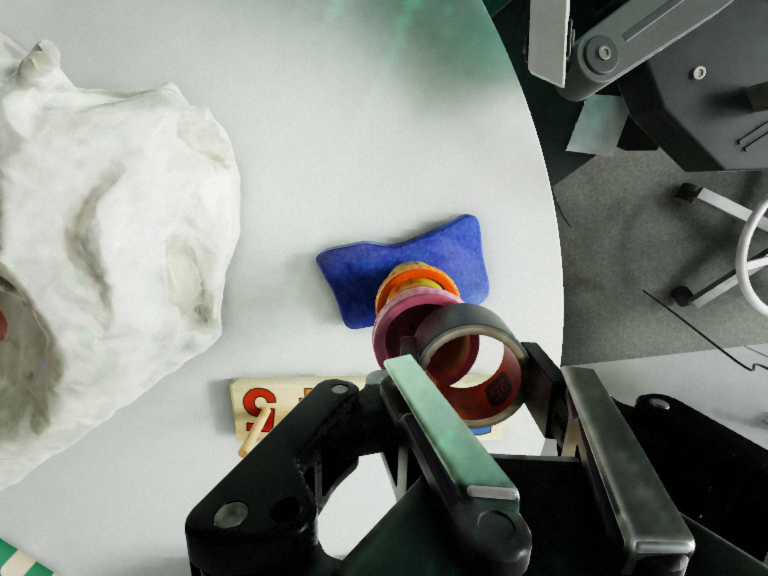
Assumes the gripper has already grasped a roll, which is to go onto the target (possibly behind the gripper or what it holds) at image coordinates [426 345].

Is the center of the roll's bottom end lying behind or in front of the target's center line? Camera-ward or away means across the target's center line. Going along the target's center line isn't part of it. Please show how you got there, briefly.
Leading end at (462, 350), target at (426, 345)
Gap along the axis ≈ 2.7 mm
Pushed straight on, it lands at (461, 348)
Its miss has a component of 13.2 px away from the viewer
Scale that way ≈ 1.98 px/mm
Offset = 13.2 / 1.98 = 6.7 mm
=> Behind
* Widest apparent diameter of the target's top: 107 px
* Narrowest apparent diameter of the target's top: 97 px
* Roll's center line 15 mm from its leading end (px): (468, 365)
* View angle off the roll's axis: 26 deg
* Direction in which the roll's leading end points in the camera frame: [0.03, -0.26, 0.96]
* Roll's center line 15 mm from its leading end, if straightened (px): (468, 366)
